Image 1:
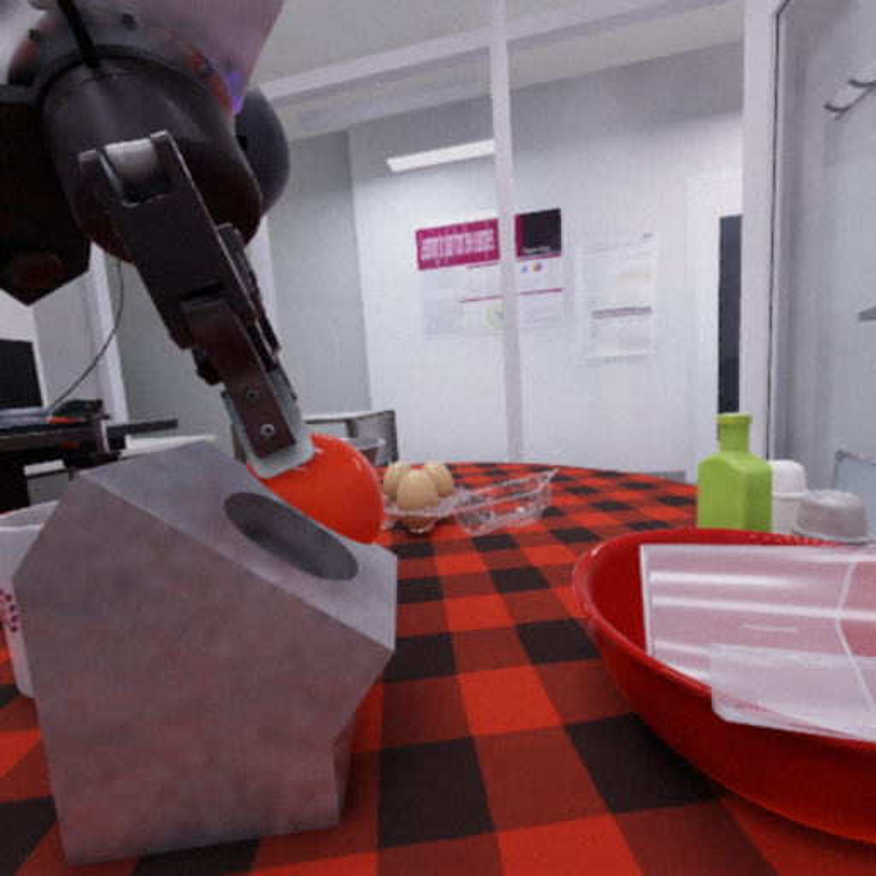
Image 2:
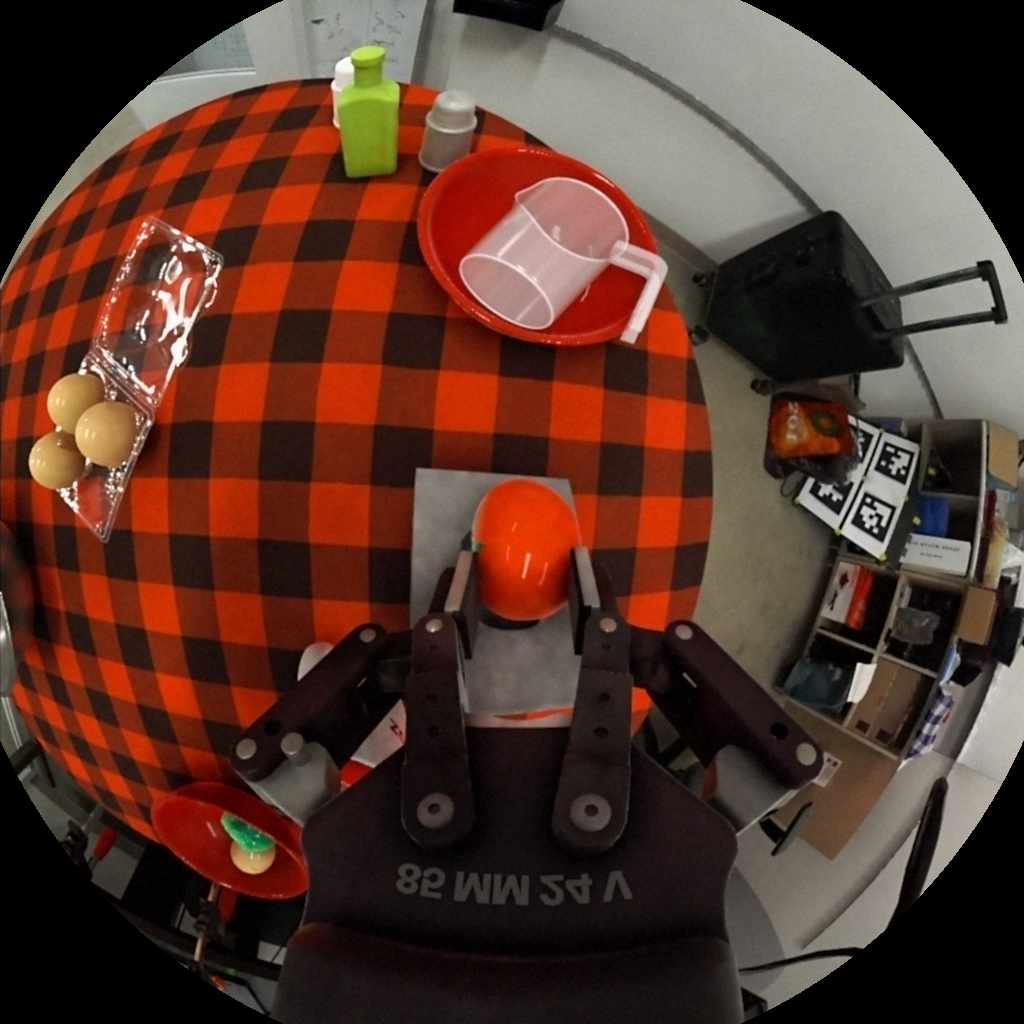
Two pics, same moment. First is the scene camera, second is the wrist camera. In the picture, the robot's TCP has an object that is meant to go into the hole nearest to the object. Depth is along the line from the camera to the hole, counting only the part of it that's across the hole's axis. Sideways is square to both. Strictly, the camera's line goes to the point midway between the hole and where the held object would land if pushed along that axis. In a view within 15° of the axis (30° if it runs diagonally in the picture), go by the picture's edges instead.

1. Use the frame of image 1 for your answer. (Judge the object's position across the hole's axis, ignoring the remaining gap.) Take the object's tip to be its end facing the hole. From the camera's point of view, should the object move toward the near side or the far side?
Toward the far side.
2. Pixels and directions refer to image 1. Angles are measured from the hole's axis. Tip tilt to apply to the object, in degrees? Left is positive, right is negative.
-2°
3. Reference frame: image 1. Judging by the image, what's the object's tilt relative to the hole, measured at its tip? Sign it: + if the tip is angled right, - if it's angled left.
-2°
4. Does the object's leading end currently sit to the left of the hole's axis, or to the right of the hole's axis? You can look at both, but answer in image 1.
left
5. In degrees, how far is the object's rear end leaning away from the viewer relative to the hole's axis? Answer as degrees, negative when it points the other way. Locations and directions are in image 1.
8
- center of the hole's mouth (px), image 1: x=294, y=535
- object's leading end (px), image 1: x=310, y=504
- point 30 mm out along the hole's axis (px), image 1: x=333, y=476
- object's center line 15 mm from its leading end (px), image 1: x=332, y=474
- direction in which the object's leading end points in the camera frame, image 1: [-0.56, 0.82, -0.08]
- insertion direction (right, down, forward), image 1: [-0.56, 0.83, 0.05]
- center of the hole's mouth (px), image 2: x=510, y=563
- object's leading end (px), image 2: x=524, y=551
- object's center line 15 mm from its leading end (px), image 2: x=530, y=533
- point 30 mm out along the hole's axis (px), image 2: x=529, y=531
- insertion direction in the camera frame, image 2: [-0.25, 0.53, 0.81]
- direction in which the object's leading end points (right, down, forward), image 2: [-0.12, 0.55, 0.82]
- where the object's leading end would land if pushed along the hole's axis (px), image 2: x=514, y=566
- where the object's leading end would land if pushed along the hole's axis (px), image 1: x=290, y=535
